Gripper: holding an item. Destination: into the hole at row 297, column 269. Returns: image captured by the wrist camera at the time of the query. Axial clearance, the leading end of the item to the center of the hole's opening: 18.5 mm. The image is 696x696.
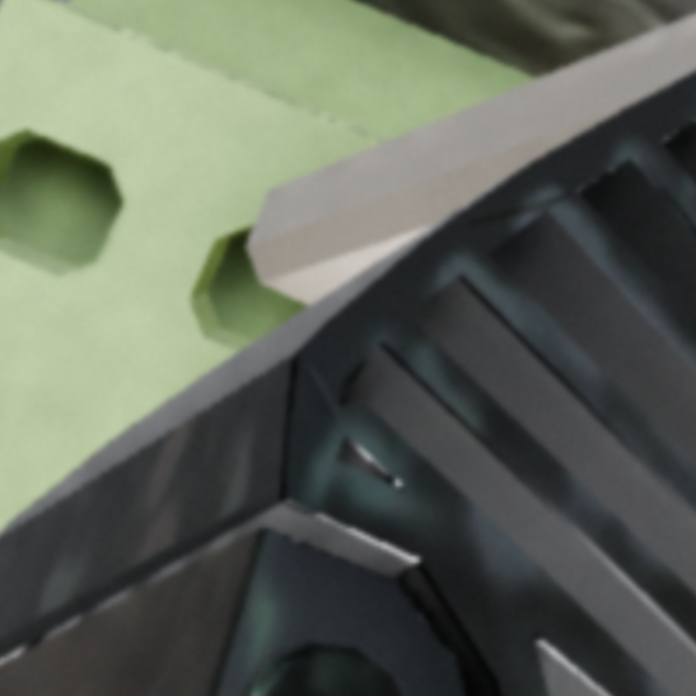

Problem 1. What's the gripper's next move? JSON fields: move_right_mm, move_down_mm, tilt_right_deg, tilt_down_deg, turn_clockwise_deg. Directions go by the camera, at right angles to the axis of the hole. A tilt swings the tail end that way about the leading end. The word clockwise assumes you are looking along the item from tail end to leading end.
{"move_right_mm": -5.0, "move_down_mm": 4.5, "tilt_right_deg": -24, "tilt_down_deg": 9, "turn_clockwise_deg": 0}
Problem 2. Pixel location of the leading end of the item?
[319, 247]
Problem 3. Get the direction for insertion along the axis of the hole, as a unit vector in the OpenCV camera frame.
[-0.10, 0.05, 0.99]
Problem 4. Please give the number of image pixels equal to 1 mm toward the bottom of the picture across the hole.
12.7
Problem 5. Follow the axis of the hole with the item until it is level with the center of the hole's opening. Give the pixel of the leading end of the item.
[334, 240]
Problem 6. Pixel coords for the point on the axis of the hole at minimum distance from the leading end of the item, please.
[249, 309]
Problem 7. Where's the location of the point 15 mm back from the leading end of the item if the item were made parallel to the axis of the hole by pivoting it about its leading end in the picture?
[306, 253]
